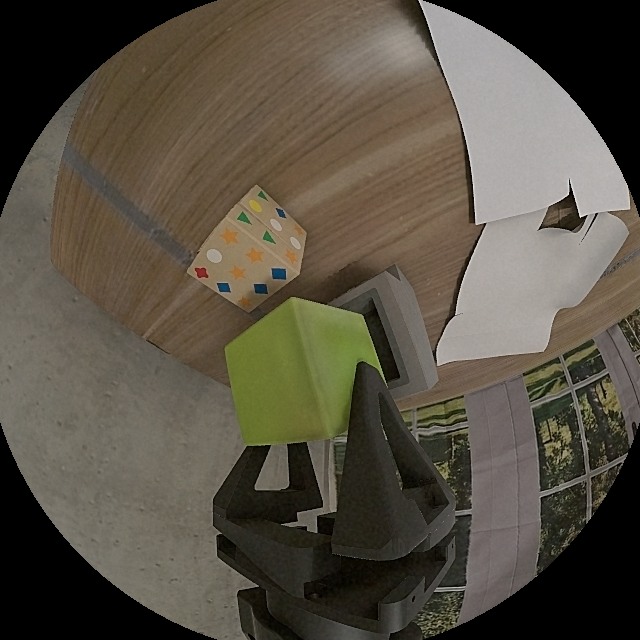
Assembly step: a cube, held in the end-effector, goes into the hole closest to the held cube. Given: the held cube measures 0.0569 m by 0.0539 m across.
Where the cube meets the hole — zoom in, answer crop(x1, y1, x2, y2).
crop(220, 230, 490, 500)
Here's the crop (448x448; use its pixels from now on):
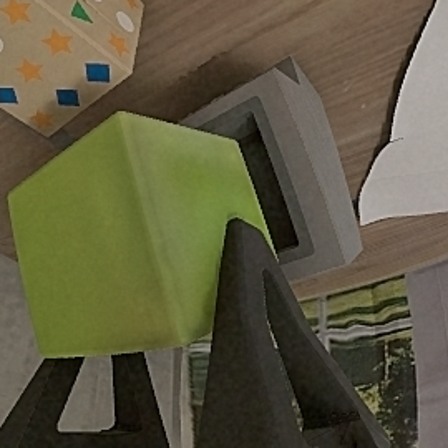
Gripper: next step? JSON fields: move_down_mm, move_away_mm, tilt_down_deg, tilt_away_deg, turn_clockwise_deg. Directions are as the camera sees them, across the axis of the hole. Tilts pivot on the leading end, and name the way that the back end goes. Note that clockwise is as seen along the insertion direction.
{"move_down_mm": -13.3, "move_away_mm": 3.9, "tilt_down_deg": 2, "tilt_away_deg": 0, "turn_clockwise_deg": 1}
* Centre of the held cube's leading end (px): (196,238)
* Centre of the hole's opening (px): (213,202)
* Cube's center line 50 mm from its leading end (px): (90,252)
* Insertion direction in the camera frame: [0.61, 0.08, 0.79]
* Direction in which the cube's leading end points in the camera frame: [0.62, 0.10, 0.78]
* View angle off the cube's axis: 34°
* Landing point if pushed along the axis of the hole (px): (226,232)
